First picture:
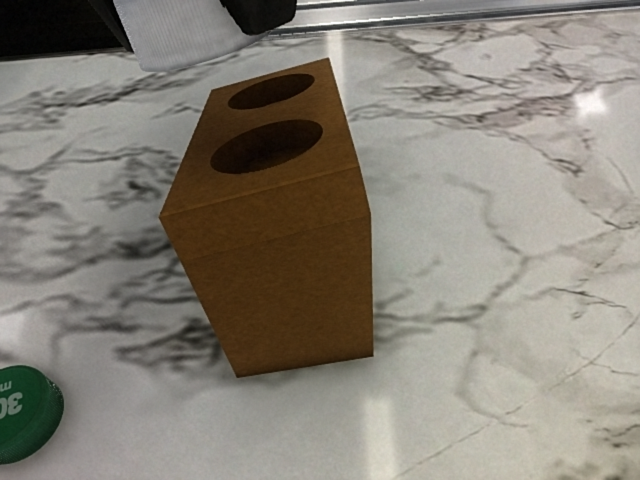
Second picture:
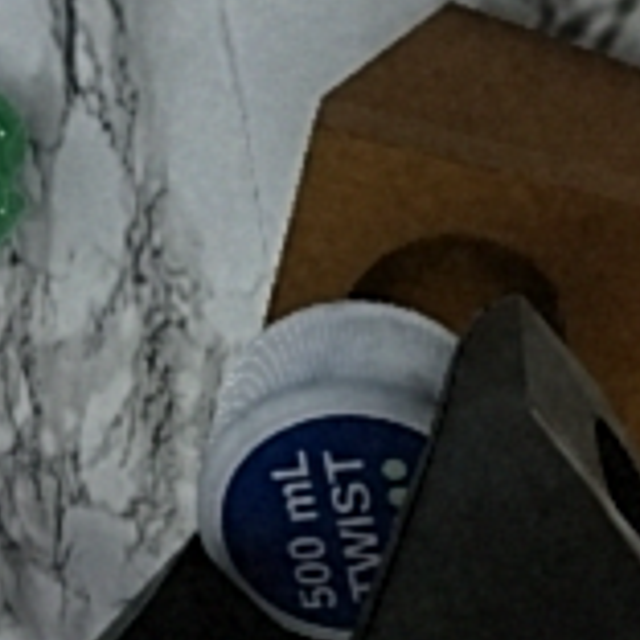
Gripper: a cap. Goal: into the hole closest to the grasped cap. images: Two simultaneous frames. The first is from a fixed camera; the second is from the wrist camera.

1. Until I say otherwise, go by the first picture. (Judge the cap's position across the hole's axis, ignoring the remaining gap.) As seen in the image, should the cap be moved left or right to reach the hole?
Right
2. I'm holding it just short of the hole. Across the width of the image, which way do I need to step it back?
To the right.
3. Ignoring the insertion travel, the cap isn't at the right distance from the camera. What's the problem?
It's too close to the camera.
